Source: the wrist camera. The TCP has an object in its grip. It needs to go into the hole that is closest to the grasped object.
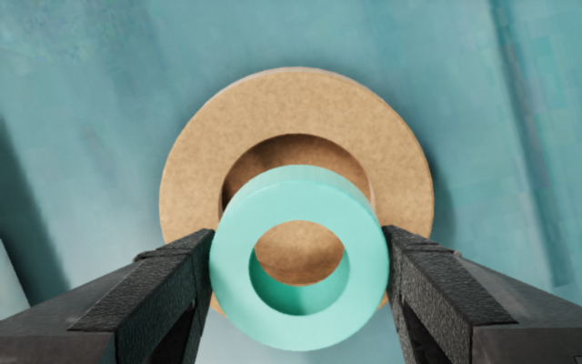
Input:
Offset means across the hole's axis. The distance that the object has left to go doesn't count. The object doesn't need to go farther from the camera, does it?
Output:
No, it doesn't.
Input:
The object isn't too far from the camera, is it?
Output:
Yes, it is.
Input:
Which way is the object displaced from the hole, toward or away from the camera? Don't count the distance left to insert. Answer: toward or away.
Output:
away
